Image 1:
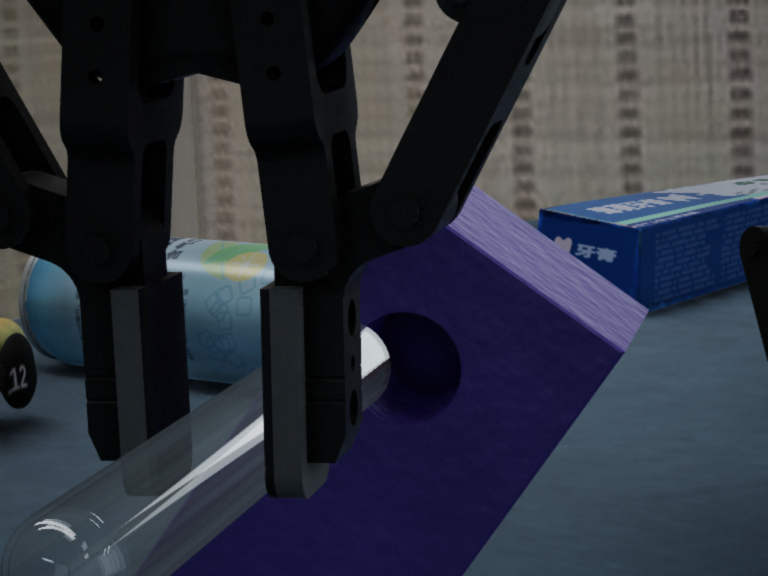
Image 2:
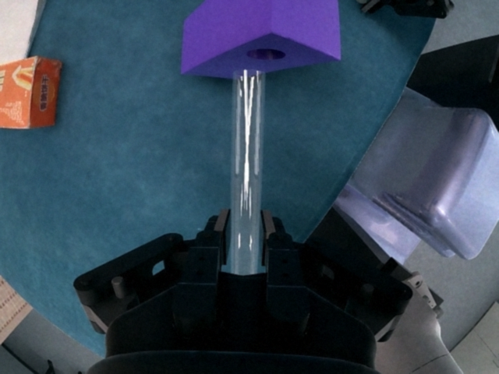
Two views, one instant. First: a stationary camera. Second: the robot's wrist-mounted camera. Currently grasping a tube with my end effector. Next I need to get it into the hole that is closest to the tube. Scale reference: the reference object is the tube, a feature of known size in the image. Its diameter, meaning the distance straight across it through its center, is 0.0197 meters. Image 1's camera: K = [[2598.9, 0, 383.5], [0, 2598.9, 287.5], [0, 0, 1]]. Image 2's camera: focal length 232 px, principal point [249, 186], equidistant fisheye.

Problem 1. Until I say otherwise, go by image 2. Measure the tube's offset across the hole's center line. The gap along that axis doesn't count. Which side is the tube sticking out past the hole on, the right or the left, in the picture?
left
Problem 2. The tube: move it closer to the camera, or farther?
Farther
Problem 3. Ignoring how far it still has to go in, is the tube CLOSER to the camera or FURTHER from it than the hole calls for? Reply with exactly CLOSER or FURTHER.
CLOSER
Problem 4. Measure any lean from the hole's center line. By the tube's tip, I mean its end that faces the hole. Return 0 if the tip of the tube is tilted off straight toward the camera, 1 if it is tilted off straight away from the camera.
1
